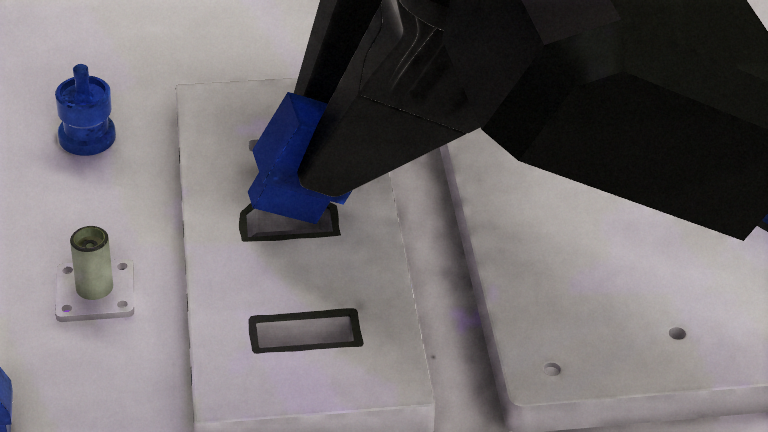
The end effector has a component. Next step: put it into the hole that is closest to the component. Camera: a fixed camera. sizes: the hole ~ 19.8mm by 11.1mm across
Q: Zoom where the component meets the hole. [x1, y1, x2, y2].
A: [210, 140, 370, 300]
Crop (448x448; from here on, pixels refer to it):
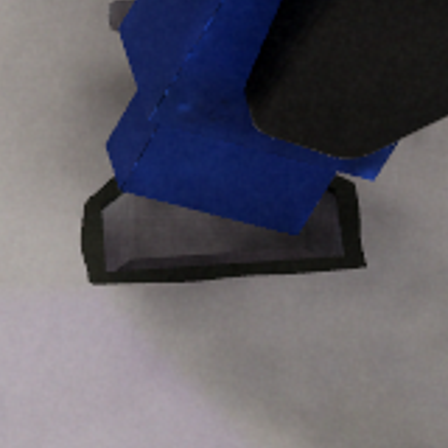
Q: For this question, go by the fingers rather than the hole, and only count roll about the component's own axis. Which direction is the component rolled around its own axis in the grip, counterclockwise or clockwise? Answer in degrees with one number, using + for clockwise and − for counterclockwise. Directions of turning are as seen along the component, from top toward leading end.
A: -1.1
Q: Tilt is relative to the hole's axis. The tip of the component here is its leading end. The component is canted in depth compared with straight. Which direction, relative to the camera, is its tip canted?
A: Toward the camera
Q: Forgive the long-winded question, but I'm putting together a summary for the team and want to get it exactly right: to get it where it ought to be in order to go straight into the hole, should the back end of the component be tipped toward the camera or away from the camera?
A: Toward
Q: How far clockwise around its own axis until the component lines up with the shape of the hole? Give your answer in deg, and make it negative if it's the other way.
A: +7.8
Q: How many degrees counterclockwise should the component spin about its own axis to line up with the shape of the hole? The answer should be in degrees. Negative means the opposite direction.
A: -7.8
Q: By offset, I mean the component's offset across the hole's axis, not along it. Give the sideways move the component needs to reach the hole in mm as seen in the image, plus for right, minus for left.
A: +1.7 mm
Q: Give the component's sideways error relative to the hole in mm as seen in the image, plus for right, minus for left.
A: -1.7 mm
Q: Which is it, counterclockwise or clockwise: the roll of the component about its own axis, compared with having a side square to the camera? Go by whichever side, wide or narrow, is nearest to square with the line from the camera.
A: counterclockwise
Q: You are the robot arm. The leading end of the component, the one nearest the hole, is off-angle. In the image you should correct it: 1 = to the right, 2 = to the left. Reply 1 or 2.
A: 1
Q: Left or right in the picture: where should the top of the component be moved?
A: Left
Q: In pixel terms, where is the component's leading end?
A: [199, 182]
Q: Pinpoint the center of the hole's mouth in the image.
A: [220, 220]
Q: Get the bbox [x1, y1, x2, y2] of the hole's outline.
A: [101, 172, 343, 270]
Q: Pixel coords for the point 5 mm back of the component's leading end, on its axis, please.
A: [226, 138]
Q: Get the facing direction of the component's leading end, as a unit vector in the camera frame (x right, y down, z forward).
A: [-0.48, 0.73, 0.49]
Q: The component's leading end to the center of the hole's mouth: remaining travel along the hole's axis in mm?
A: 4.1 mm
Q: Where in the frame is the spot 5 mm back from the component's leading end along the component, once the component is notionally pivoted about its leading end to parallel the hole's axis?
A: [197, 136]
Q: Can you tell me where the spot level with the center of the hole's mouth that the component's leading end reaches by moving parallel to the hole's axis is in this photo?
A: [200, 220]
